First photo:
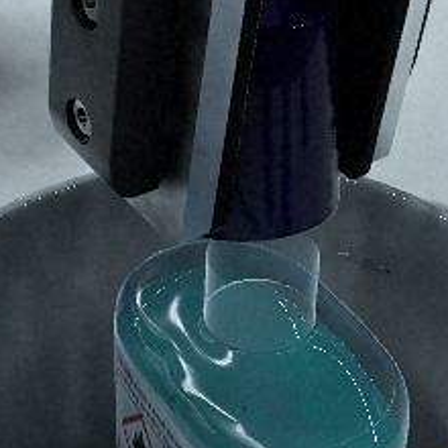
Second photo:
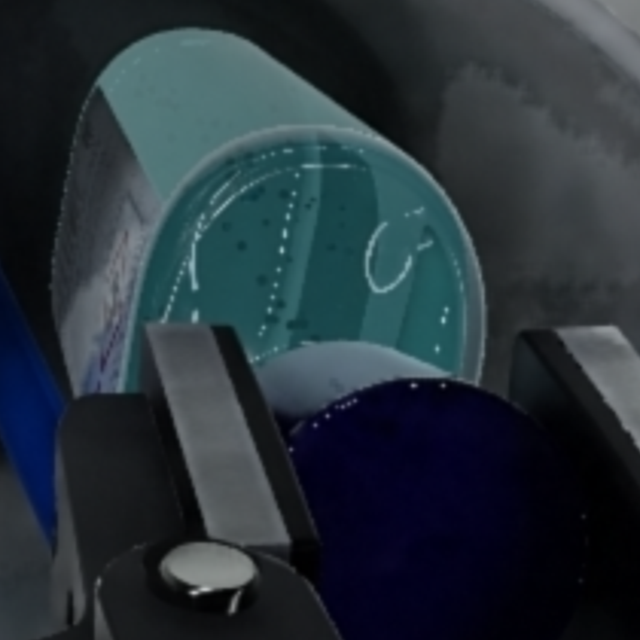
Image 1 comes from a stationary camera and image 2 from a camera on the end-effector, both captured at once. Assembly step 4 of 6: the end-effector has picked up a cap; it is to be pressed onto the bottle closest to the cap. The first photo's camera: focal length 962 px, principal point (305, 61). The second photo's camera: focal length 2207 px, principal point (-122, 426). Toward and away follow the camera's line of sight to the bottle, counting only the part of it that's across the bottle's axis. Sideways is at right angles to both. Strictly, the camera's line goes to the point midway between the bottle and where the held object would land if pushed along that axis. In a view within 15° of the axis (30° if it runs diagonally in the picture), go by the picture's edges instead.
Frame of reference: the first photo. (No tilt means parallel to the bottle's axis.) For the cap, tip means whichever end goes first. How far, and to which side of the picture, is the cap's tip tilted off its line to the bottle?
5° to the right
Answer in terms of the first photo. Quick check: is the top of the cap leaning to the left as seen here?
Yes.
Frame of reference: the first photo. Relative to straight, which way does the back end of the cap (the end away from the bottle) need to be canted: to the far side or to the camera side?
Camera side
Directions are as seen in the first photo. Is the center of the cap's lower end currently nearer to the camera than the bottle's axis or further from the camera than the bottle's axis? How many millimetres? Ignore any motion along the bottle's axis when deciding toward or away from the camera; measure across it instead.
1 mm further
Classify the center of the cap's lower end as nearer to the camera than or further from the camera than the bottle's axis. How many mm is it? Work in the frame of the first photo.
1 mm further
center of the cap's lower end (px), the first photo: (253, 203)
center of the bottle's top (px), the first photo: (262, 313)
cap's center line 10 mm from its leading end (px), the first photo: (249, 131)
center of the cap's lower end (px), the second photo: (338, 483)
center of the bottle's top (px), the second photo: (310, 440)
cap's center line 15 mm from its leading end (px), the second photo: (381, 518)
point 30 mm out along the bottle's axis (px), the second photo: (382, 563)
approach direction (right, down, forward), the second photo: [0.01, -0.29, 0.96]
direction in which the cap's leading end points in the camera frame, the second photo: [0.00, -0.14, 0.99]
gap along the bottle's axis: 17 mm
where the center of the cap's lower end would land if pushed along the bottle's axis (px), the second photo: (301, 419)
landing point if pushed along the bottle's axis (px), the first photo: (249, 309)
